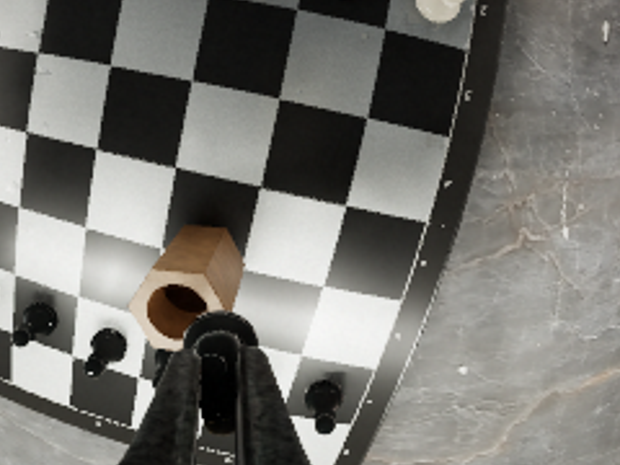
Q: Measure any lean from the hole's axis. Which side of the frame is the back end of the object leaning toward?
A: Right
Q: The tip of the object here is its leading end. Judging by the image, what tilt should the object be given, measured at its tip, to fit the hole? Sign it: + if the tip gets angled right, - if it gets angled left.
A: 7°
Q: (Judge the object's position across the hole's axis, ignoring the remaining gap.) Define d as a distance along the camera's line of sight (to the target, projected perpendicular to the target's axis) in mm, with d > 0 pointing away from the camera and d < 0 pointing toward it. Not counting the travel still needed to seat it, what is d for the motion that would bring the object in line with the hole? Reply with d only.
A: 10.1
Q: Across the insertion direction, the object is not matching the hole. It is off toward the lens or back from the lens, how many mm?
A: Toward the lens, 10.1 mm.
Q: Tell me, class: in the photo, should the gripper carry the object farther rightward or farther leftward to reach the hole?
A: It should carry it farther leftward.
